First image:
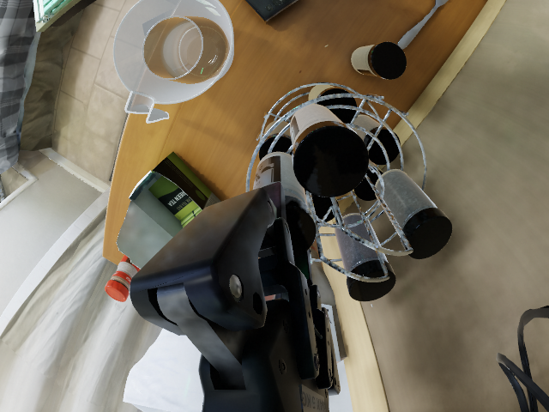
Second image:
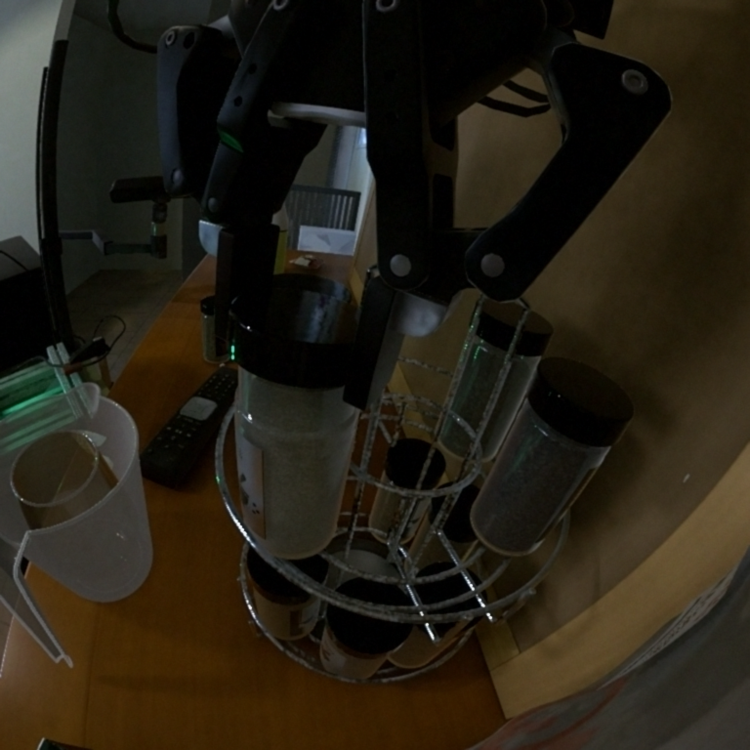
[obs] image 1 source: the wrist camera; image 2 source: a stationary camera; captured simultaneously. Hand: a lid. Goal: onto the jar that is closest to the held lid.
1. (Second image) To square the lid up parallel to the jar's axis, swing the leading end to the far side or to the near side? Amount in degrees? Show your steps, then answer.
If it were straight, the lid would be seen about 61° from end-on
It's seen about 64° from end-on
Its back end leans 64 - 61 = 3° to the far side, so its leading end points to the near side
=> 3 deg to the far side
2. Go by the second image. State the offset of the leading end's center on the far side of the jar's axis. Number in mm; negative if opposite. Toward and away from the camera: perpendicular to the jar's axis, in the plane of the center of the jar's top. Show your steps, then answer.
The second image: leading end at (298, 349), jar at (298, 393)
The first image: leading end at (279, 224), jar at (278, 214)
Let g be the gap along the axis, d the offset away from the second image's camera, and s the offset to the right in the second image
s ≈ -1.2 mm
In the second image it looks 13.4 mm out along the axis: 0.81 g + 0.58 d = 13.4
In the first image it looks 6.8 mm out along the axis: 0.57 g - 0.66 d + 0.49 s = 6.8
Solving: g = 15.2 mm, d = 1.9 mm
=> 1.9
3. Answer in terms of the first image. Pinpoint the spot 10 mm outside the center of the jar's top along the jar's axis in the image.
(278, 222)
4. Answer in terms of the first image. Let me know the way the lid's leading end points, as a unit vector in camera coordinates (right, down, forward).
[-0.08, -0.54, 0.84]
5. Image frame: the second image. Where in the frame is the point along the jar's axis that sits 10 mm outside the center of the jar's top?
(300, 367)
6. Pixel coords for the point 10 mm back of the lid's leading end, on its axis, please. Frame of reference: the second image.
(303, 320)
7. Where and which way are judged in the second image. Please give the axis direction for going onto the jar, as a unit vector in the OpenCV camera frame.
[-0.18, 0.84, 0.52]
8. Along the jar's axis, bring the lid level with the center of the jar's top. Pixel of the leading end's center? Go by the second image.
(295, 389)
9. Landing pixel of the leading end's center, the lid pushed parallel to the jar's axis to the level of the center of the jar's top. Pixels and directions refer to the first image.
(279, 211)
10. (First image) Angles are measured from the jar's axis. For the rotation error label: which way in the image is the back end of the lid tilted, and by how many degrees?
Right, 5°
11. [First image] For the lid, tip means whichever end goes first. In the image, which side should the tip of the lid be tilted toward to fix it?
Right
